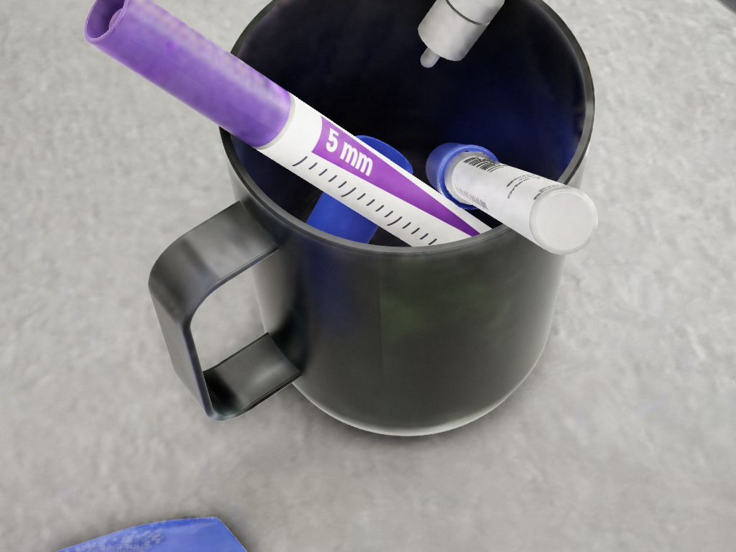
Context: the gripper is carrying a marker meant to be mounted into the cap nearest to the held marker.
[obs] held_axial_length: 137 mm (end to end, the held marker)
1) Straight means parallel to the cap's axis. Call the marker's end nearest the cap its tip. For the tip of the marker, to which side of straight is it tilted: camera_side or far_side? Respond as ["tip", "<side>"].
["tip", "far_side"]
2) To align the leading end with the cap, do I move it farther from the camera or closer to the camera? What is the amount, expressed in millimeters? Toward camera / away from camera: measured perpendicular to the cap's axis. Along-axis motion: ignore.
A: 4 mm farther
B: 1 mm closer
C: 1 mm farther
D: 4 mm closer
D
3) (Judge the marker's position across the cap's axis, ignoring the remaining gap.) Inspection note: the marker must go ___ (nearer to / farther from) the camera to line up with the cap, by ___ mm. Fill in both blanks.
Nearer to, 4 mm
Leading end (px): [424, 65]
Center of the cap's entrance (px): [383, 155]
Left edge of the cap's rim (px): [357, 139]
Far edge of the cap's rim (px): [388, 146]
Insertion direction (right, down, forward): [-0.47, 0.77, 0.43]
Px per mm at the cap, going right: 4.1
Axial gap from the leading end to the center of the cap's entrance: 23 mm
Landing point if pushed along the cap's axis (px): [377, 145]
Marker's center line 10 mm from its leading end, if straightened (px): [445, 29]
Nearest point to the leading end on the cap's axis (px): [430, 75]
